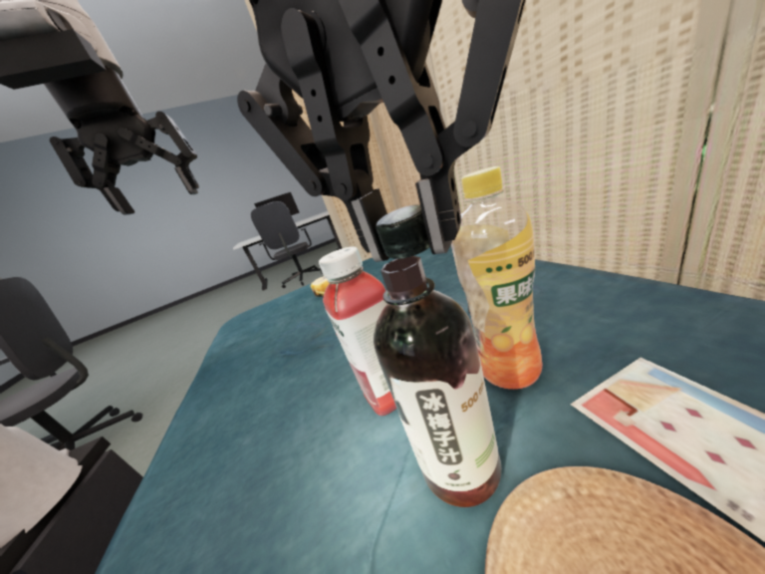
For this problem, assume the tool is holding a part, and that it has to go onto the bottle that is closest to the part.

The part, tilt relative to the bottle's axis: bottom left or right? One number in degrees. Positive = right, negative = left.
3
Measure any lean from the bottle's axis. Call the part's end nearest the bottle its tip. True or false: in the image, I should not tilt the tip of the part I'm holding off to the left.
False
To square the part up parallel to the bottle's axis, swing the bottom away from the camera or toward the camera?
toward
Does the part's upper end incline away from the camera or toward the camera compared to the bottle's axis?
toward
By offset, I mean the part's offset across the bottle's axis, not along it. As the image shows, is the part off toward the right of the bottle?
Yes
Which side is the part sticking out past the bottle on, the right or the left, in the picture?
right
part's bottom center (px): [410, 245]
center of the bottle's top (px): [400, 263]
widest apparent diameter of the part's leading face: 52 px
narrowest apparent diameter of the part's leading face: 20 px
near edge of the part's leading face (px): [414, 255]
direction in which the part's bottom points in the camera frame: [0.34, 0.81, 0.48]
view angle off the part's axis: 68°
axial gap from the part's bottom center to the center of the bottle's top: 8 mm
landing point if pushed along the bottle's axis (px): [414, 259]
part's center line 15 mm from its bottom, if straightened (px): [403, 219]
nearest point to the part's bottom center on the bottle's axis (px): [396, 250]
